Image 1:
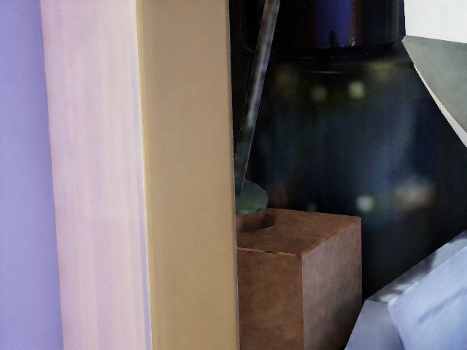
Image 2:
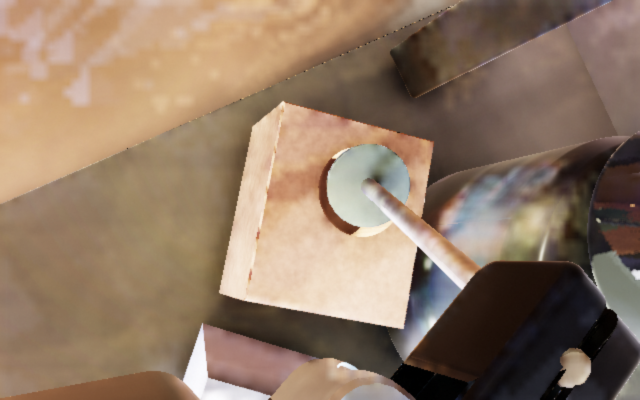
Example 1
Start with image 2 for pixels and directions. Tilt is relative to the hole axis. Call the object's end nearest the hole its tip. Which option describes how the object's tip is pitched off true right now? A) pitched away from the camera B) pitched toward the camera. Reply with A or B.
A
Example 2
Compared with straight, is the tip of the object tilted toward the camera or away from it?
The tip is tilted 14° away from the camera.
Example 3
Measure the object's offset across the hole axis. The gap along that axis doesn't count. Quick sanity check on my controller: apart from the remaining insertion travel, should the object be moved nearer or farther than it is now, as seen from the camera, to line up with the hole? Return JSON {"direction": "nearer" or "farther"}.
{"direction": "farther"}
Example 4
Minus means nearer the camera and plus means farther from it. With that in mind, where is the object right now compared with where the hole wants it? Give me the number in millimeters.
-2 mm
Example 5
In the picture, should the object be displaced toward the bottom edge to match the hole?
Yes
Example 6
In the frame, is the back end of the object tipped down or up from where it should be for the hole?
down
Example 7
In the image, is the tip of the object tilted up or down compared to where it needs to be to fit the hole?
up
